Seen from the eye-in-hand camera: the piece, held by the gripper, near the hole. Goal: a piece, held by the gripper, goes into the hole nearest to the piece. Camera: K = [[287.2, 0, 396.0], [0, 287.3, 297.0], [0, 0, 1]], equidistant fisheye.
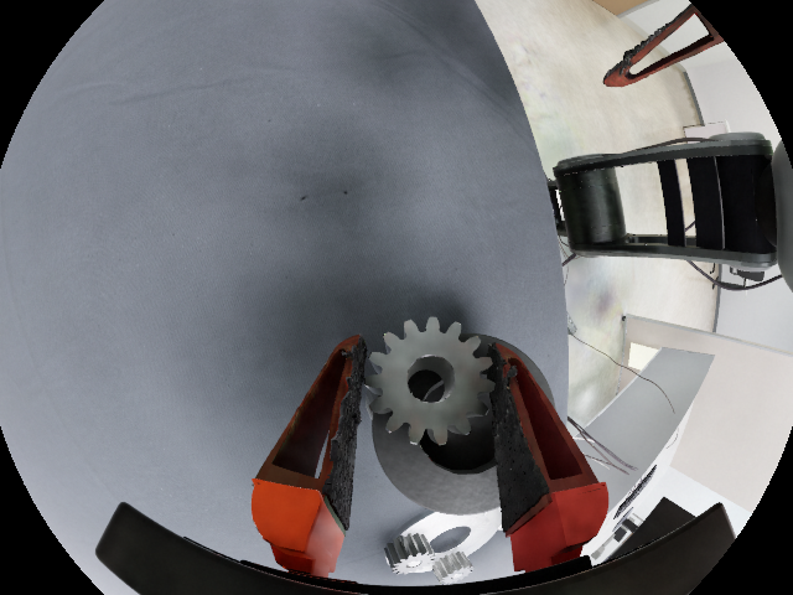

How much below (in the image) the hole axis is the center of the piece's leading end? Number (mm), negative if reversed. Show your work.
Leading end at [425, 388], hole at [469, 422]
Gap along the axis ≈ 4.2 mm
Pushed straight in, it lands at [425, 389]
Its miss has a component of 35.3 px toward the top of the picture
Scale that way ≈ 2.4 px/mm
Offset = 35.3 / 2.4 = 14.7 mm
So: -14.7
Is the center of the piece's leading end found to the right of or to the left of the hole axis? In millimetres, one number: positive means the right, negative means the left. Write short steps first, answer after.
Leading end at [425, 388], hole at [469, 422]
Gap along the axis ≈ 4.2 mm
Pushed straight in, it lands at [425, 389]
Its miss has a component of 42.5 px to the left
Scale that way ≈ 2.45 px/mm
Offset = 42.5 / 2.45 = 17.3 mm
So: -17.3
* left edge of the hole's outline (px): [415, 425]
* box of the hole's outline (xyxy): [415, 371, 519, 474]
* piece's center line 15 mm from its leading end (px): [428, 383]
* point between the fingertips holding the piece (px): [428, 354]
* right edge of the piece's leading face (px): [477, 385]
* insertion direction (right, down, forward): [0.08, 0.46, 0.88]
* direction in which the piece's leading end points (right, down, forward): [0.03, 0.42, 0.91]
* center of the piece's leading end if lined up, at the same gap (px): [470, 422]
